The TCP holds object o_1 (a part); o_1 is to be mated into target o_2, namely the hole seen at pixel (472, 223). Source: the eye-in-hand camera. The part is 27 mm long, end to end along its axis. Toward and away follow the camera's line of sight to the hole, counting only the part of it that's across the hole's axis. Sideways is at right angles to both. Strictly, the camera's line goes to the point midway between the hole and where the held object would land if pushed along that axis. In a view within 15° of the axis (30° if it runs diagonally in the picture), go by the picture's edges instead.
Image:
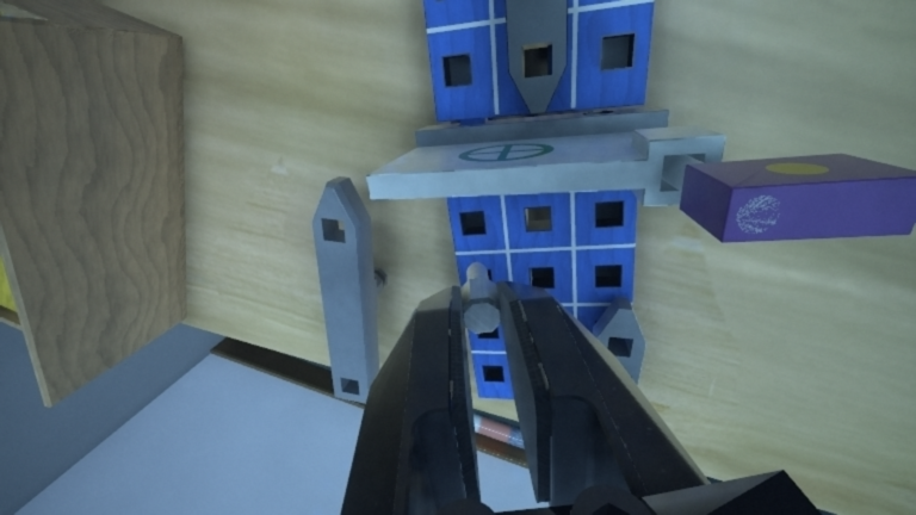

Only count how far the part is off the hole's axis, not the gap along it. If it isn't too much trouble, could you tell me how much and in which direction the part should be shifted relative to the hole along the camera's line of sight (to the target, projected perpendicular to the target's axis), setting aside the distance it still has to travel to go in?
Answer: 7 mm toward the camera
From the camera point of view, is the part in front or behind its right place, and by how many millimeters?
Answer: Behind, 7 mm
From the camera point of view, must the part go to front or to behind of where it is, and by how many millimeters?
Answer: To front, 7 mm
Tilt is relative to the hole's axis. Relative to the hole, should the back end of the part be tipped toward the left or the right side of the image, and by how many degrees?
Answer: Toward the left side, 13 degrees
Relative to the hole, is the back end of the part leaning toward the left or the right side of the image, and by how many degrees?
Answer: Toward the right side, 13 degrees
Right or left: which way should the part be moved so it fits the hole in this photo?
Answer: left
